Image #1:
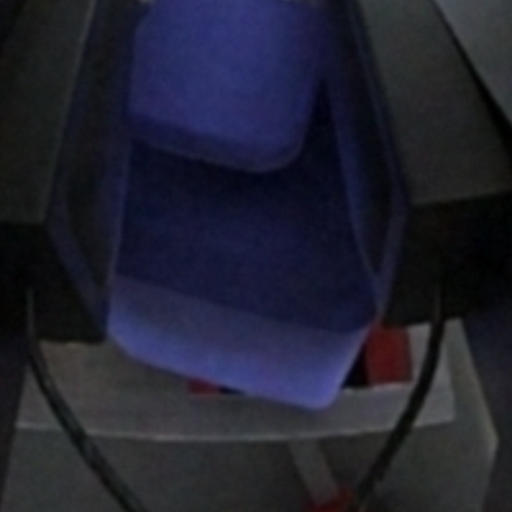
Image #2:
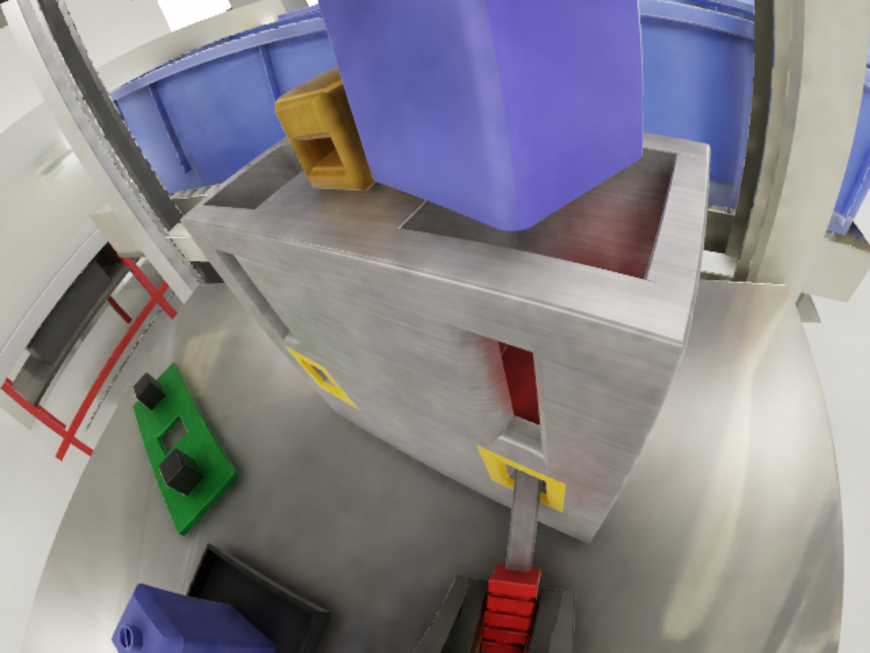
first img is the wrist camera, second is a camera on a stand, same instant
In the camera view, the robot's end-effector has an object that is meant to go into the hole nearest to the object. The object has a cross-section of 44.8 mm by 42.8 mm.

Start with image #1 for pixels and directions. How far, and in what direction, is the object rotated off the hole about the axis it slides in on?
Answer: 17 degrees clockwise

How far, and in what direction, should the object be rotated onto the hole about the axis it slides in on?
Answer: 17 degrees counterclockwise

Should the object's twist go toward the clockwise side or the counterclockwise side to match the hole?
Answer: counterclockwise

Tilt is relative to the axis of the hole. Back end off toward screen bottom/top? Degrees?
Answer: Toward screen top, 5°

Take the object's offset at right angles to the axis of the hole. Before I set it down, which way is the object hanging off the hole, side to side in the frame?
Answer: Left

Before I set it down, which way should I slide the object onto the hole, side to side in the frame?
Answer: Right

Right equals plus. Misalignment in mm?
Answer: -9.6 mm

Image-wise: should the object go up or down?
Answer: Up

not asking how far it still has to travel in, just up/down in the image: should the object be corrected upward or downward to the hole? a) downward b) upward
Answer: b

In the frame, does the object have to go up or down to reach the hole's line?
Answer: It has to go up in the frame.
